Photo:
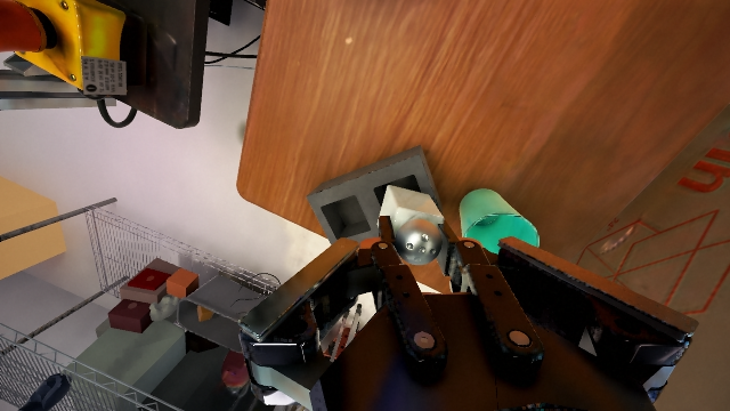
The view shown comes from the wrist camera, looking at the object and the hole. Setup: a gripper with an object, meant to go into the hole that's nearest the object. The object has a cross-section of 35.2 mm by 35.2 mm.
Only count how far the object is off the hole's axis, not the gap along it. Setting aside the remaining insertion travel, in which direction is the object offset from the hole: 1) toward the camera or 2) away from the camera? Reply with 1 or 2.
2
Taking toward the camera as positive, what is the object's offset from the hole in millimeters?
-5 mm
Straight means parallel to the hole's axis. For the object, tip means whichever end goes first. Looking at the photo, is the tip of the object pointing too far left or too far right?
It's pointing too far left.
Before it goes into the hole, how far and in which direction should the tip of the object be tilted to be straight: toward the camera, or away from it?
11.0° toward the camera
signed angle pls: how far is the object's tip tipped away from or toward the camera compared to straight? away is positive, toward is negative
+11.0°
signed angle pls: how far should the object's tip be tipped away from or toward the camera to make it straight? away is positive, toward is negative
-11.0°
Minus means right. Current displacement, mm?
-3 mm
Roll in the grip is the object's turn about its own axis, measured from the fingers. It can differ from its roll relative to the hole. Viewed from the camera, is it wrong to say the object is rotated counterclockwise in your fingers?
Yes
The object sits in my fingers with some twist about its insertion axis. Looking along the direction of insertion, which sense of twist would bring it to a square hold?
Counterclockwise
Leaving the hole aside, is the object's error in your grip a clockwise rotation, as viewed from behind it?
Yes
